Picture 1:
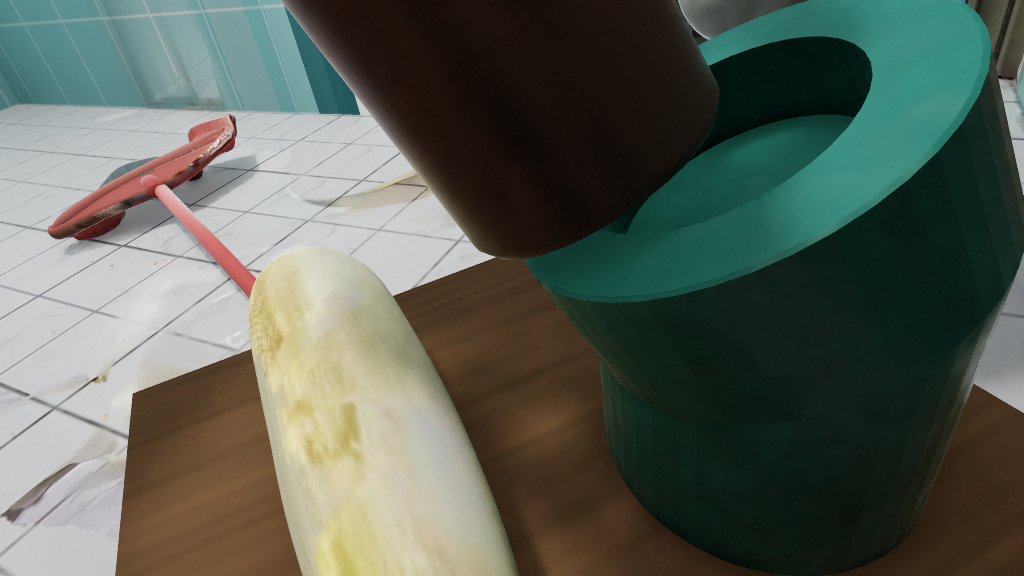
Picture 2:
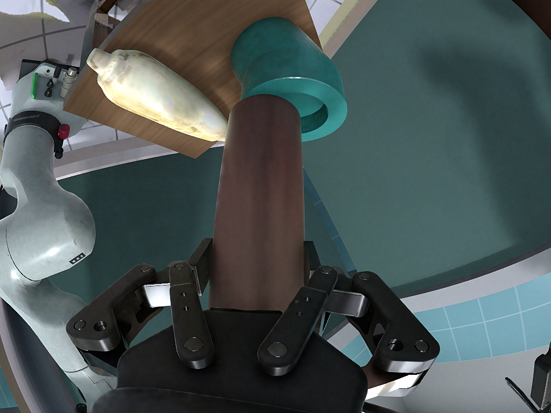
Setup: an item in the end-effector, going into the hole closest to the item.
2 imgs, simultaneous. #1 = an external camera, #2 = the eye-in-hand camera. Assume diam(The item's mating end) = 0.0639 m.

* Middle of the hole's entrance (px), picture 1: (707, 130)
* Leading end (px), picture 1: (592, 173)
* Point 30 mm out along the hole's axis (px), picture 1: (644, 9)
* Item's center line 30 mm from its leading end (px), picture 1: (519, 60)
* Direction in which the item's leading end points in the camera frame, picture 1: [0.57, 0.72, 0.39]
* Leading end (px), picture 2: (264, 118)
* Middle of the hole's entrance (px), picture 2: (293, 115)
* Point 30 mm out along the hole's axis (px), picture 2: (294, 143)
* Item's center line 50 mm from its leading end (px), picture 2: (262, 164)
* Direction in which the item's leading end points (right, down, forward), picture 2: [0.02, -0.93, 0.36]
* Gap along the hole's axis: 4.9 mm
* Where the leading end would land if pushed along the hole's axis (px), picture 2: (265, 114)
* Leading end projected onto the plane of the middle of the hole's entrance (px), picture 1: (603, 188)
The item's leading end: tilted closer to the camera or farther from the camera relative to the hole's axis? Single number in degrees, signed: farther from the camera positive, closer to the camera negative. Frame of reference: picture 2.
6
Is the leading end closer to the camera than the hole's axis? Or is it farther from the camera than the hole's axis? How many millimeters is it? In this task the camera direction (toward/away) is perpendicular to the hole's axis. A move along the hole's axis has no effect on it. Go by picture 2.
Closer, 2.3 mm
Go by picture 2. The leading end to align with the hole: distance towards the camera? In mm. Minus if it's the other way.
-2.3
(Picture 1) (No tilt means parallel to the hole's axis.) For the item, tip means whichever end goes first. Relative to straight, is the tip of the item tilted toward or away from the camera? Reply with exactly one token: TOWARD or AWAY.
TOWARD
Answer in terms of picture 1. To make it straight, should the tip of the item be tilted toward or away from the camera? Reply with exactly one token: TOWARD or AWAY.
AWAY
